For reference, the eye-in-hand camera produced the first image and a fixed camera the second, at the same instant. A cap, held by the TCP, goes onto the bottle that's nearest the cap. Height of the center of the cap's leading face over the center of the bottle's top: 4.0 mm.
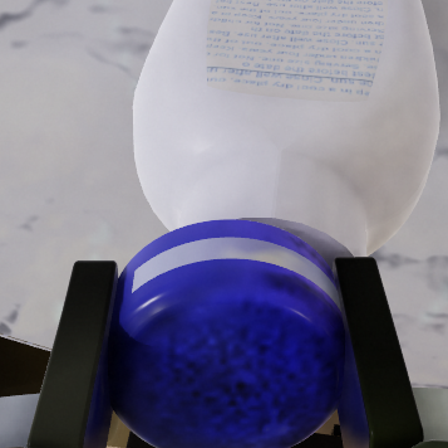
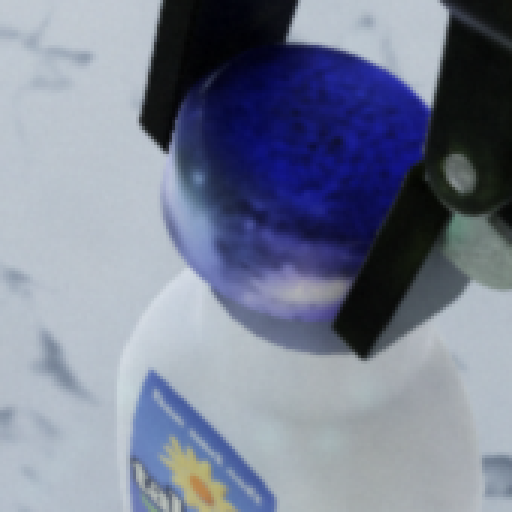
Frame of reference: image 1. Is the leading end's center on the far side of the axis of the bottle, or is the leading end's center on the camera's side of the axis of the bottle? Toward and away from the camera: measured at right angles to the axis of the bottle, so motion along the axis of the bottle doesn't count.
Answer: Far side

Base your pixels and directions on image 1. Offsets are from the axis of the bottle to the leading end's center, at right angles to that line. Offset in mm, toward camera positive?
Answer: -0.9 mm
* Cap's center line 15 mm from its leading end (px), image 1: (226, 379)
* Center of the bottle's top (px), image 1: (266, 294)
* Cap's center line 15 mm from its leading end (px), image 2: (318, 143)
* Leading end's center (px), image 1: (226, 311)
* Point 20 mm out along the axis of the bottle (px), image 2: (337, 162)

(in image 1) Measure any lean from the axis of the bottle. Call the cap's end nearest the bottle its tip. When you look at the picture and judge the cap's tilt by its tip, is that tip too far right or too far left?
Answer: The tip is too far left.

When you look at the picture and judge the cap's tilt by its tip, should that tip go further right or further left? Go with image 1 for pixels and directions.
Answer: The tip should go further right.
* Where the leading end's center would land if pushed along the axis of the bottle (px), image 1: (229, 293)
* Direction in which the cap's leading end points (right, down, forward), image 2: [-0.16, 0.47, 0.86]
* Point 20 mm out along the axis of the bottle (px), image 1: (256, 393)

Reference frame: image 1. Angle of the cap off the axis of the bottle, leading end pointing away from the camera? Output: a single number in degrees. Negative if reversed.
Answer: 7

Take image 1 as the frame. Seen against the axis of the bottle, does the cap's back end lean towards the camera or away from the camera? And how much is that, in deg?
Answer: Towards, 7°
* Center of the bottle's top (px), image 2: (324, 254)
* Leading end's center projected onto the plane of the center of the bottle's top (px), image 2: (291, 228)
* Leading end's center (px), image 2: (293, 211)
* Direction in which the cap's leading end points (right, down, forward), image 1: [-0.05, -0.40, 0.91]

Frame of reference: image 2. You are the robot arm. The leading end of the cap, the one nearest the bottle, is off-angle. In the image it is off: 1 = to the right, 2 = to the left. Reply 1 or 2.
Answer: 2

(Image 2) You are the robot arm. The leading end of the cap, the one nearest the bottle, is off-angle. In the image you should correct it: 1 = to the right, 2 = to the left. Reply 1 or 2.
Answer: 1
